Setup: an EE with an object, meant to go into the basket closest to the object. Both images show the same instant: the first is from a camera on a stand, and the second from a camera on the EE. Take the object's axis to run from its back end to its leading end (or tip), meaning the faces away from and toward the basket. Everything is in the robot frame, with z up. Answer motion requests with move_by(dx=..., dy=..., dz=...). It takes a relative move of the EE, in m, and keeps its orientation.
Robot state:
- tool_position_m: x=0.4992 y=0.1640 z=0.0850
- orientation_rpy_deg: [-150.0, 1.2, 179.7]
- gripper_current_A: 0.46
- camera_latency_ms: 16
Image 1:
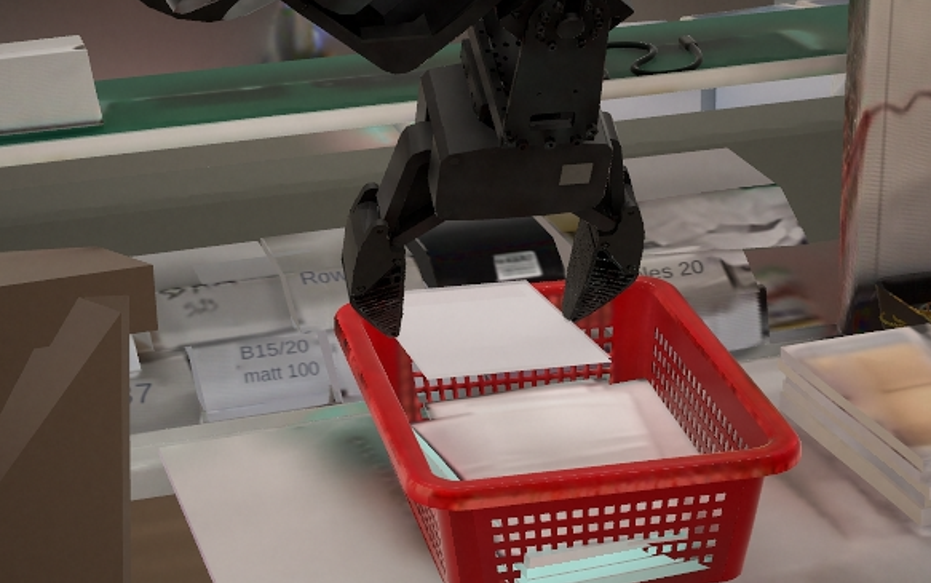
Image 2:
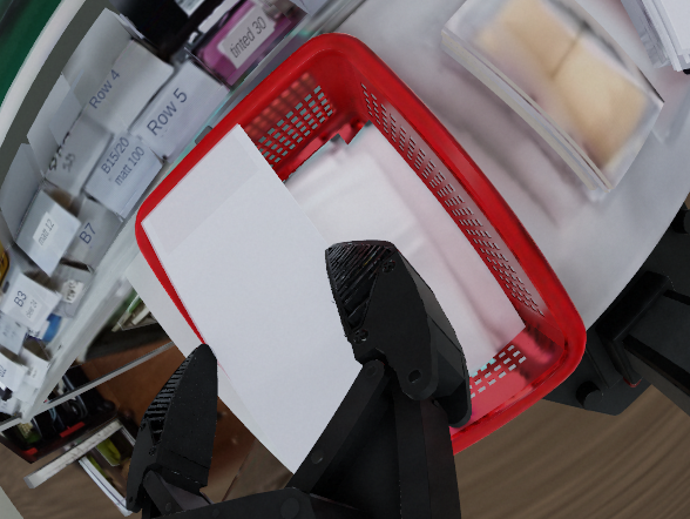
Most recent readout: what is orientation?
[-150.0, 1.2, 179.7]
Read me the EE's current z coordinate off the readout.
0.0850 m
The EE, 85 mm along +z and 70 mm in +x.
move_by(dx=0.0700, dy=0.0000, dz=0.0850)
